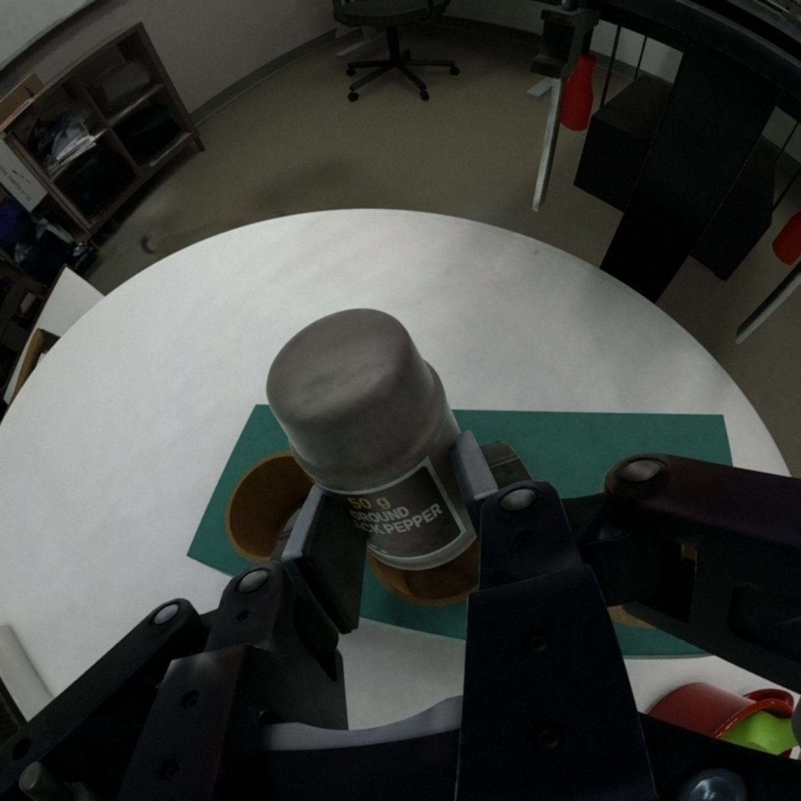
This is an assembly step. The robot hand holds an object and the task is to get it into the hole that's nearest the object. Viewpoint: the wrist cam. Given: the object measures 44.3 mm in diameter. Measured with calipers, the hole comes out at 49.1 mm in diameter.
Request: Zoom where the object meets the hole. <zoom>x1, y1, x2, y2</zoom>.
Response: <zoom>170, 240, 640, 710</zoom>
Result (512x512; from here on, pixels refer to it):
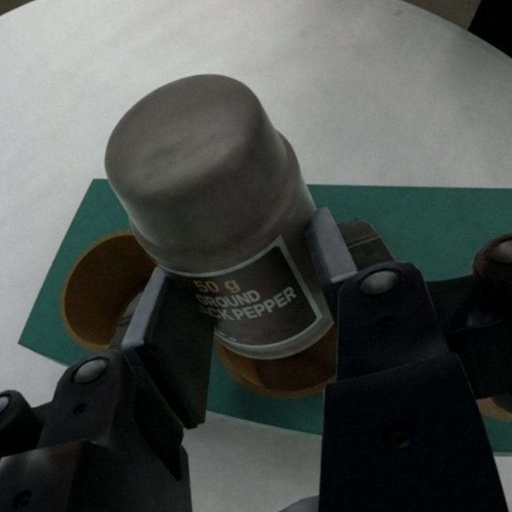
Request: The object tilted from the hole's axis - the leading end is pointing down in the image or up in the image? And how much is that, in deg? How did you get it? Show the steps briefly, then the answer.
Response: Leading end at (272, 289)
50 mm back along its center line: (212, 186)
If it were straight, that would be at (208, 194)
The difference has a component of 7.2 px up in the image
At about 3.85 px/mm, that's 7.2 / 3.85 = 1.9 mm
Its tail end leans asin(1.9 / 50) = 2° that way, so its leading end points down in the image
So: down, 2°
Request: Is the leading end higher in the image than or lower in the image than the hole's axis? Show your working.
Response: Leading end at (272, 289), hole at (290, 317)
Gap along the axis ≈ 16.5 mm
Pushed straight in, it lands at (285, 308)
Its miss has a component of 9.8 px up in the image
Scale that way ≈ 2.81 px/mm
Offset = 9.8 / 2.81 = 3.5 mm
So: higher
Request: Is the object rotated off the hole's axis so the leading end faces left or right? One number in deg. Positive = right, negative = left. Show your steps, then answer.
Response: Leading end at (272, 289)
50 mm back along its center line: (212, 186)
If it were straight, that would be at (208, 194)
The difference has a component of 3.3 px right
At about 4.53 px/mm, that's 3.3 / 4.53 = 0.7 mm
Its tail end leans asin(0.7 / 50) = 1° that way, so its leading end points left
So: -1
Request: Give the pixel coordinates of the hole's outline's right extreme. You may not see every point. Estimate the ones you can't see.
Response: (365, 306)
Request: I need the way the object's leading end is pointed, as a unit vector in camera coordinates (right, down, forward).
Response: [0.29, 0.63, 0.72]
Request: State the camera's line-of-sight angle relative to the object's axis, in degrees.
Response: 29°
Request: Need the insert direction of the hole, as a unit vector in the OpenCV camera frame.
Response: [0.30, 0.60, 0.74]
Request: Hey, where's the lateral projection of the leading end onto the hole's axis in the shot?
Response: (277, 299)
